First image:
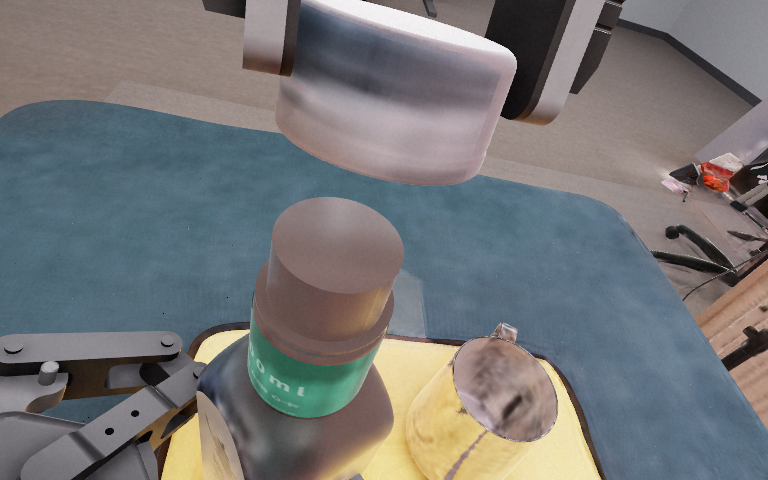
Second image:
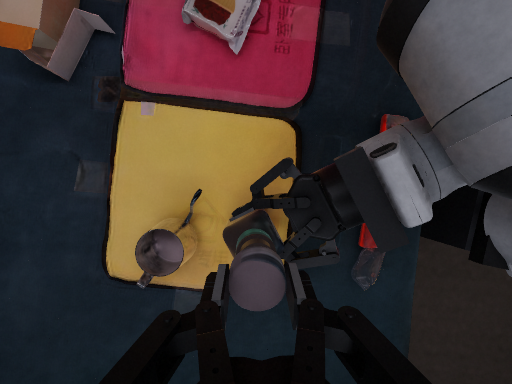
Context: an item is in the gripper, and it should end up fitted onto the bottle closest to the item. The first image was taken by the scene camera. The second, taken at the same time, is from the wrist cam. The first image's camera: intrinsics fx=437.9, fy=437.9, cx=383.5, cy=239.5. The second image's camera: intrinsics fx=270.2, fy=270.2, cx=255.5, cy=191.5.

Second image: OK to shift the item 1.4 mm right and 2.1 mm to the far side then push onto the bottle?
No. Swing the item's tail end 2.8° right and 11.2° to the near side, pivoting on its leading end. Then make that move, and push it straight on.
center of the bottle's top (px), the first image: [340, 239]
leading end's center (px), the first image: [380, 137]
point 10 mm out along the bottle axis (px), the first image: [348, 208]
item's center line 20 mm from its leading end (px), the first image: [408, 24]
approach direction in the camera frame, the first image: [-0.26, 0.70, 0.67]
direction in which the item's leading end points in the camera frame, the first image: [-0.24, 0.82, 0.51]
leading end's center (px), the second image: [257, 270]
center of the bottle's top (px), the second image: [257, 261]
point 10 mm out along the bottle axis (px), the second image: [258, 265]
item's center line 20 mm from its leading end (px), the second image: [257, 286]
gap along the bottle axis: 29.9 mm
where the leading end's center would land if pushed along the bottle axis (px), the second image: [255, 259]
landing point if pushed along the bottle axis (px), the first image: [347, 246]
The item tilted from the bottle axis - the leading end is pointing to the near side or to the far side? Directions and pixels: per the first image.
near side
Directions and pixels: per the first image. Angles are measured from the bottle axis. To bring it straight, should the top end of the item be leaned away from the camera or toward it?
Lean it 11.3 degrees toward the camera.
